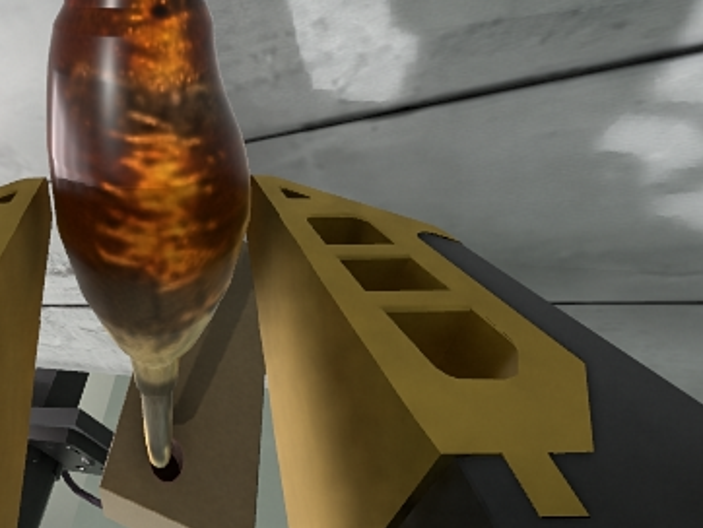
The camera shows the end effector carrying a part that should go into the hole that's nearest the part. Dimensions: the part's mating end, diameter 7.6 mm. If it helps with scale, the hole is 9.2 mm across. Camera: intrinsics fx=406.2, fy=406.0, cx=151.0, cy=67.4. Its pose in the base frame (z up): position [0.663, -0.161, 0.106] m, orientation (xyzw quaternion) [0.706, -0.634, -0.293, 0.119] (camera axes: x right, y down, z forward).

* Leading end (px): (159, 456)
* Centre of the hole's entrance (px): (166, 458)
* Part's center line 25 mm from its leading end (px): (155, 388)
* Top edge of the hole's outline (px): (166, 436)
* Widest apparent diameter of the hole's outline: 45 px
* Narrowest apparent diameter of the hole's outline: 33 px
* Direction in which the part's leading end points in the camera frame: [0.05, 0.96, 0.28]
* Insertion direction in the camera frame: [-0.02, 0.82, 0.57]
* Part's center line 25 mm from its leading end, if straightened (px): (163, 426)
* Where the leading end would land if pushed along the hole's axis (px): (159, 460)

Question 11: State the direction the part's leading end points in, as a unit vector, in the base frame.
[-0.95, -0.15, 0.28]

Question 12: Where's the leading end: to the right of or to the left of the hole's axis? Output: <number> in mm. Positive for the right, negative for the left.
-2

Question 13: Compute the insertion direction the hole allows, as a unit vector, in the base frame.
[-1.00, 0.00, 0.00]

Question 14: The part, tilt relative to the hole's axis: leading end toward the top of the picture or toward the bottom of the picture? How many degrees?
Down, 18°

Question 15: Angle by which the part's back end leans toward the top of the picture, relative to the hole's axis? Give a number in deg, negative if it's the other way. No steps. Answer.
+18

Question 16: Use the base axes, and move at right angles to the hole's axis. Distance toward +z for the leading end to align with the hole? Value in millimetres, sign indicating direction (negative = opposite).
-1

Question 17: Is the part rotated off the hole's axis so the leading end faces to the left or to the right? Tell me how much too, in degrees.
Right, 4°

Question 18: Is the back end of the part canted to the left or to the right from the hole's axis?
Left

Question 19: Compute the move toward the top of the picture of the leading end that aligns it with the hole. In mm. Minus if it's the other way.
0
